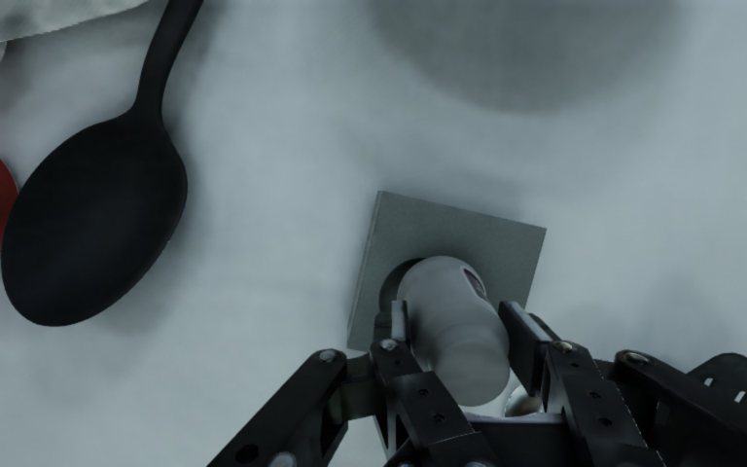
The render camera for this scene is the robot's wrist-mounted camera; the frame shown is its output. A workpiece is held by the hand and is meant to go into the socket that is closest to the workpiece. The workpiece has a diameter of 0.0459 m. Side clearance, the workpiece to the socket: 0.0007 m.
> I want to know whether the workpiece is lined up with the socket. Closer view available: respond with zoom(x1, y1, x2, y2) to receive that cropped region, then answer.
zoom(370, 170, 580, 380)
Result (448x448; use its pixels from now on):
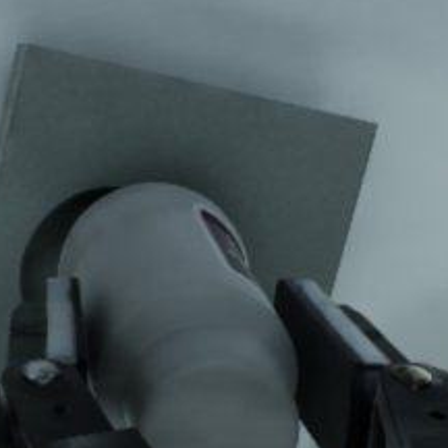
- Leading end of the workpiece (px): (149, 269)
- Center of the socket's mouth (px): (111, 277)
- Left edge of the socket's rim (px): (18, 279)
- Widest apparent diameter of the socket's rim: 185 px
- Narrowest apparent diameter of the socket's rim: 175 px
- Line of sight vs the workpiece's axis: 23 degrees
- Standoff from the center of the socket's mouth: 5.3 mm
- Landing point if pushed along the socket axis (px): (144, 263)
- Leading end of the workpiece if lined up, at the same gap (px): (115, 283)

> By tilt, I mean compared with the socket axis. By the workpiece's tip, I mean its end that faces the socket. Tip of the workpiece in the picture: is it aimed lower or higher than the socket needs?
higher

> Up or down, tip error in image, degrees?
Up 5°

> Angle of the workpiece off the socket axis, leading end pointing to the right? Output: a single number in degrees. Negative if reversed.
6

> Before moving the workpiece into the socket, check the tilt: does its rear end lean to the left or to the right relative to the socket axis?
Left

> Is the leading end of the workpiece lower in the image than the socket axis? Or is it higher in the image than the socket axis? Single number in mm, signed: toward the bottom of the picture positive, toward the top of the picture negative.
-3.4

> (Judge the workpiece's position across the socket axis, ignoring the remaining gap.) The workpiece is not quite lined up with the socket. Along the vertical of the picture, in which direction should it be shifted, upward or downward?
Downward
